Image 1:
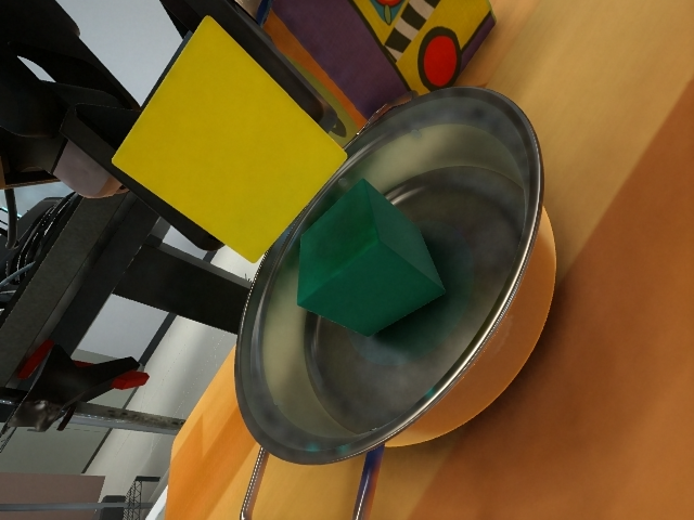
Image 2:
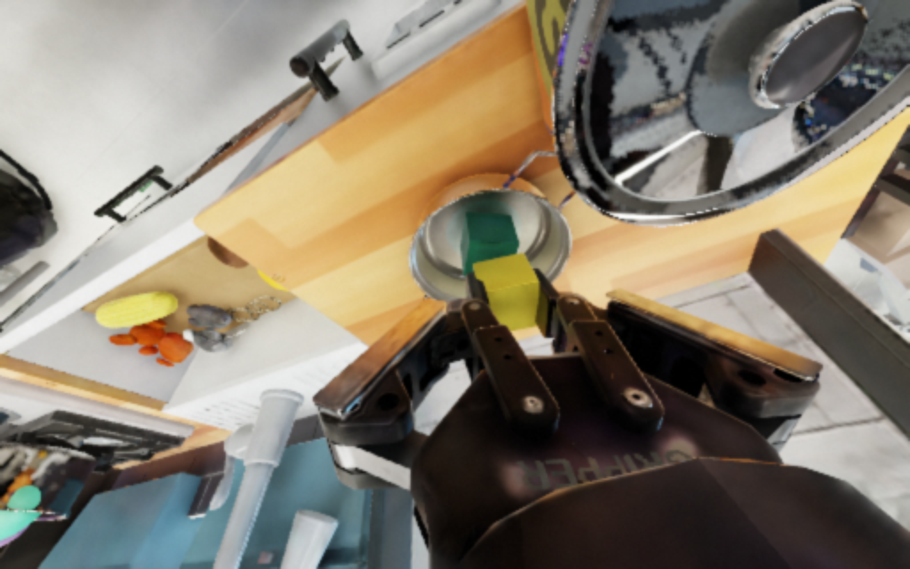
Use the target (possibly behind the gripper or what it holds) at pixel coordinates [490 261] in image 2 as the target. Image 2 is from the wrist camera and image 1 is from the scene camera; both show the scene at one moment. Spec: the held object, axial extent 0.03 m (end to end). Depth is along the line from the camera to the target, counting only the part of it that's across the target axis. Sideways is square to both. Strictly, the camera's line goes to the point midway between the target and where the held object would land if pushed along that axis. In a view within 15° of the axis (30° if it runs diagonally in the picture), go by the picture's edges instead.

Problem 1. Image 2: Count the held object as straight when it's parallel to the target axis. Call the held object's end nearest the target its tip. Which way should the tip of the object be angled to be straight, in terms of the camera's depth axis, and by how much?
Toward the camera, 13.2°
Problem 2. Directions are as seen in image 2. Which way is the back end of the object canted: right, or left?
It's canted right.
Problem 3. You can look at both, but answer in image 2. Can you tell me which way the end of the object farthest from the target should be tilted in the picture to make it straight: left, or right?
Left
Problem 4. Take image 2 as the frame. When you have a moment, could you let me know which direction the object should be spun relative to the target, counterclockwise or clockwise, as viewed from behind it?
Clockwise
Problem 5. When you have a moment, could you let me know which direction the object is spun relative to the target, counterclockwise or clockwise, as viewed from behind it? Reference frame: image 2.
Counterclockwise
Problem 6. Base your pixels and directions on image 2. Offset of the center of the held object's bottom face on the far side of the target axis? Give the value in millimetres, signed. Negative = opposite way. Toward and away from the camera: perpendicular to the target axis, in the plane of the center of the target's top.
2.5
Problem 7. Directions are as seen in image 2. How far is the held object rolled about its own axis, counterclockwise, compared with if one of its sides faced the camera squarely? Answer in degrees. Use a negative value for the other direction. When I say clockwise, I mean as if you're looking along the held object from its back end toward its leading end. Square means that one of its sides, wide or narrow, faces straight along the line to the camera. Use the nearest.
-8.7
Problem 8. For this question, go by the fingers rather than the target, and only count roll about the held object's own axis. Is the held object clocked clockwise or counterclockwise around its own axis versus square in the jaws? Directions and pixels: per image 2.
counterclockwise
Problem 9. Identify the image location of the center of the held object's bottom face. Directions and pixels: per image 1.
(301, 201)
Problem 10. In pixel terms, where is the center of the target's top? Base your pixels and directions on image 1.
(330, 237)
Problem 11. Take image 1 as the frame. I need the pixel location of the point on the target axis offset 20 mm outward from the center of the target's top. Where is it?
(268, 196)
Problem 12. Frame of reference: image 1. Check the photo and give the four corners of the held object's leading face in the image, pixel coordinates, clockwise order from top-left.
(336, 153), (349, 156), (253, 266), (272, 228)
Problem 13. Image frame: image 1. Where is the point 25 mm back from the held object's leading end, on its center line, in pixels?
(210, 122)
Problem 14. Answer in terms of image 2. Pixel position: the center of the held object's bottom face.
(501, 278)
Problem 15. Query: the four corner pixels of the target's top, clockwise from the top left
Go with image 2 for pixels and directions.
(469, 241), (520, 243), (508, 278), (462, 277)
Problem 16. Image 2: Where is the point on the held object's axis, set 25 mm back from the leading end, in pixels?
(510, 305)
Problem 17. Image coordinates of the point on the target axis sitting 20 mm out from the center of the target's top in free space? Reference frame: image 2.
(495, 285)
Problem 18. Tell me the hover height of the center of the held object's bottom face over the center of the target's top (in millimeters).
13.6 mm
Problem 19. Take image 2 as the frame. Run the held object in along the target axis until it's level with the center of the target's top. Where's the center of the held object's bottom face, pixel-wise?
(497, 262)
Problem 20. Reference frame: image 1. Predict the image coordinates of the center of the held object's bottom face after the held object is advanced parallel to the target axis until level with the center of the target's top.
(341, 229)
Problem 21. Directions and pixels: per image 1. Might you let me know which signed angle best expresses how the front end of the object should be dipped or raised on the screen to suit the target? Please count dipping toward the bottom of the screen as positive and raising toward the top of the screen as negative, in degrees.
-5.8°
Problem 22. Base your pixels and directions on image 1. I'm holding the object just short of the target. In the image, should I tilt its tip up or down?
Up
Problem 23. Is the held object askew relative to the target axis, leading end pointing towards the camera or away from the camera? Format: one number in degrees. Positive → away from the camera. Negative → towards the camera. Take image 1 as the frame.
-12.5
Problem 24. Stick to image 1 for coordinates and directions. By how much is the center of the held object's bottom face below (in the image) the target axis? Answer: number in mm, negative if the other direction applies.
-3.6
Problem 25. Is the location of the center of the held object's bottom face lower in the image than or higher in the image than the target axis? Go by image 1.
higher
